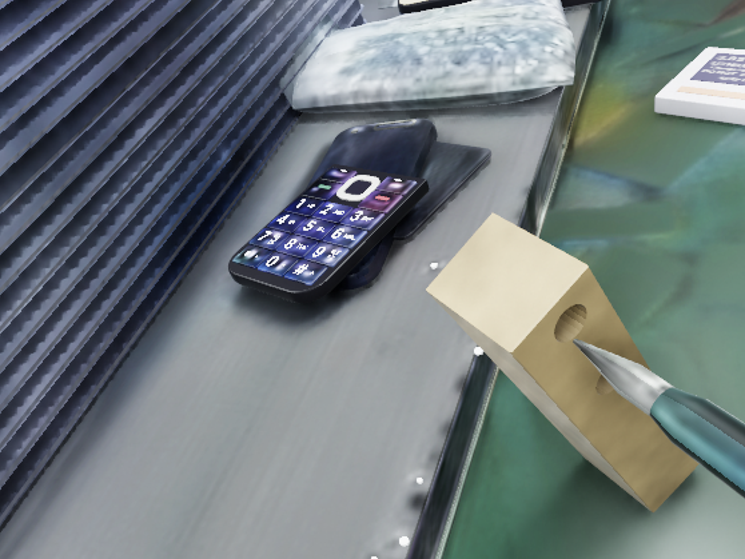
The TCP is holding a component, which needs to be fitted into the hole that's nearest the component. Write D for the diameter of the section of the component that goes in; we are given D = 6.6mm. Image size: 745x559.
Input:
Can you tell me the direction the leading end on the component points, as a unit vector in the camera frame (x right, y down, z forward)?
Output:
[-0.56, -0.58, 0.60]
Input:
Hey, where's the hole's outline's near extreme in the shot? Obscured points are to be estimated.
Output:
(560, 316)
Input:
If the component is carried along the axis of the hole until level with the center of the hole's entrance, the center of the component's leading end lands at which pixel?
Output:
(568, 336)
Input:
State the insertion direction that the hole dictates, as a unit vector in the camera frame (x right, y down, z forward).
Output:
[-0.52, -0.54, 0.66]
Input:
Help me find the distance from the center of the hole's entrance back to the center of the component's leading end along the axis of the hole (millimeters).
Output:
1.9 mm
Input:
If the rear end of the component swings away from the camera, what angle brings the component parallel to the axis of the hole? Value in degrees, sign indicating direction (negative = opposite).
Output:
-5
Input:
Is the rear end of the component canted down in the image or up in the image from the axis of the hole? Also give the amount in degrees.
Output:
Down, 1°
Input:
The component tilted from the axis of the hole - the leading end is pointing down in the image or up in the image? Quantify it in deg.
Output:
Up, 1°
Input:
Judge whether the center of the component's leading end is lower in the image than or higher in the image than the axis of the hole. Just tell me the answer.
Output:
Lower
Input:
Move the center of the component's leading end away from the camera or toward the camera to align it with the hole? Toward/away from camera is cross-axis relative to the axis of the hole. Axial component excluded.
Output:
Toward
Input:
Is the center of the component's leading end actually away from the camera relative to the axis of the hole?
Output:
Yes
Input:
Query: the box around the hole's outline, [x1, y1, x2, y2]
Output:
[554, 304, 586, 342]
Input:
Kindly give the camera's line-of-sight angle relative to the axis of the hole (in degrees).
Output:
54°
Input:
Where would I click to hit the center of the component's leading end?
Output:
(574, 340)
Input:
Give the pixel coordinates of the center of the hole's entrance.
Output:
(570, 323)
